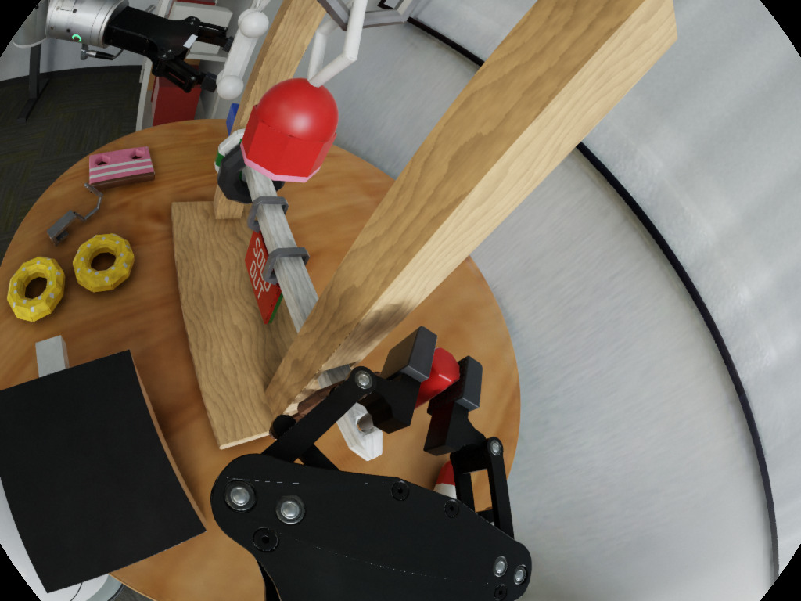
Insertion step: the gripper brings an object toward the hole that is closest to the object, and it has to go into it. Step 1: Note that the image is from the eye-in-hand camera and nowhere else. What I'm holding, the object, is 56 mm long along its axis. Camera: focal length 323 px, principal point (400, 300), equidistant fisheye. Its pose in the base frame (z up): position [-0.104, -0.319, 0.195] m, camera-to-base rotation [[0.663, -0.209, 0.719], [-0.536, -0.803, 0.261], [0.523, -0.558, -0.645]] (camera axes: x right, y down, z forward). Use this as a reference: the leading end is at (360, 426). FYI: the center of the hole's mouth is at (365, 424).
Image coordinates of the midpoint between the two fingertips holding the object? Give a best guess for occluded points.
(436, 359)
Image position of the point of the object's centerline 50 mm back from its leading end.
(435, 372)
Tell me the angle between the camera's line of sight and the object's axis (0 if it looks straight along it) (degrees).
38°
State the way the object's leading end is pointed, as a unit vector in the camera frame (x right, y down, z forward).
[-0.58, 0.62, 0.53]
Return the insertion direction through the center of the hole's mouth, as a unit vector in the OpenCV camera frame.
[-0.52, 0.56, 0.64]
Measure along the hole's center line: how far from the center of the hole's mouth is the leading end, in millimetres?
3.5 mm
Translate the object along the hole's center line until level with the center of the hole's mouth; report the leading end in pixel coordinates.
(357, 428)
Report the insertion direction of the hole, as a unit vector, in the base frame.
[0.00, 0.00, -1.00]
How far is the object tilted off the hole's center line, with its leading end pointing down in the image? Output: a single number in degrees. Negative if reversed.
3
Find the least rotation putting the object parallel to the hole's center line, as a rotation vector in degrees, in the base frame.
[3, -8, 0]
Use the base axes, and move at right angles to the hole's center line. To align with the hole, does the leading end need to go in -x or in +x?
+x
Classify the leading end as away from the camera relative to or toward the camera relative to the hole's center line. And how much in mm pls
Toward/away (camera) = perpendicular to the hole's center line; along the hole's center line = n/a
Toward, 4.7 mm
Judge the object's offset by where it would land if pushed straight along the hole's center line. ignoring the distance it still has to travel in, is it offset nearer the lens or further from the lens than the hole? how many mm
nearer the lens, 4.7 mm
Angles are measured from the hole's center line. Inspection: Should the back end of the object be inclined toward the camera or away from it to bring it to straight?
The back end should be inclined 8° toward the camera.
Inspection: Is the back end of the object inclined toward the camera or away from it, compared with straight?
The back end is inclined 8° away from the camera.
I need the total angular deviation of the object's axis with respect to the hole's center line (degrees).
8°
